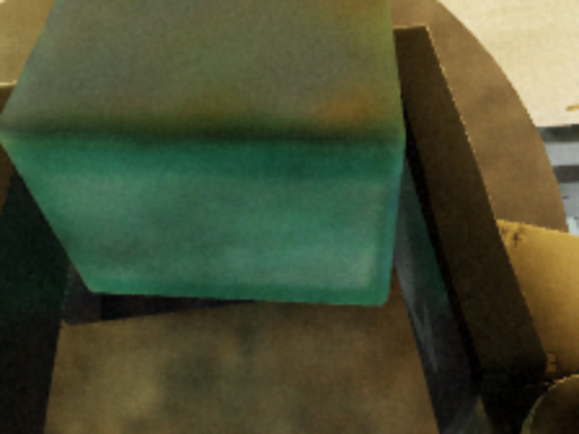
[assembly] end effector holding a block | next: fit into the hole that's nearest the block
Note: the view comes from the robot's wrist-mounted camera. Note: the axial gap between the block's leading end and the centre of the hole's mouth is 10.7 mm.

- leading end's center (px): (242, 210)
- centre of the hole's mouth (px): (201, 204)
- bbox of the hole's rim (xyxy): [62, 101, 353, 327]
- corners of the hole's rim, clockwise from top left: (71, 132), (319, 101), (353, 289), (62, 327)
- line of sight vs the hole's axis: 15 degrees
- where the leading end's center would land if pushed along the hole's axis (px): (246, 225)

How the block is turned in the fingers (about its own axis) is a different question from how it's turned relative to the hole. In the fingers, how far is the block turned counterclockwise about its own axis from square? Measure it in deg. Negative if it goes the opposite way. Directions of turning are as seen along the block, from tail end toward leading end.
-9

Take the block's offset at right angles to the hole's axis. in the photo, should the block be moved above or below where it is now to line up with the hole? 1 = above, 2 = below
1

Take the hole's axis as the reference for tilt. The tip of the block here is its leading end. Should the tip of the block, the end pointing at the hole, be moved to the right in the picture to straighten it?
No

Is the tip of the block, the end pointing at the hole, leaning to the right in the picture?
Yes

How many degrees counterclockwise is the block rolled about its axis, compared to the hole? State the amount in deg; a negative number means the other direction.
-10

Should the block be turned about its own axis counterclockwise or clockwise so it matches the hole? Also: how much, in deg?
counterclockwise, 10 degrees

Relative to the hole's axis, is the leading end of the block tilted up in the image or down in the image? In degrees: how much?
down, 17 degrees

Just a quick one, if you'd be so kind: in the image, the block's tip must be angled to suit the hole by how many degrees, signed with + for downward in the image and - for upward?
-17°

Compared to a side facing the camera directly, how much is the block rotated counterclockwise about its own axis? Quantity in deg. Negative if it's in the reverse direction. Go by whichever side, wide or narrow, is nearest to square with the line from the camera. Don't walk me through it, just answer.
-14
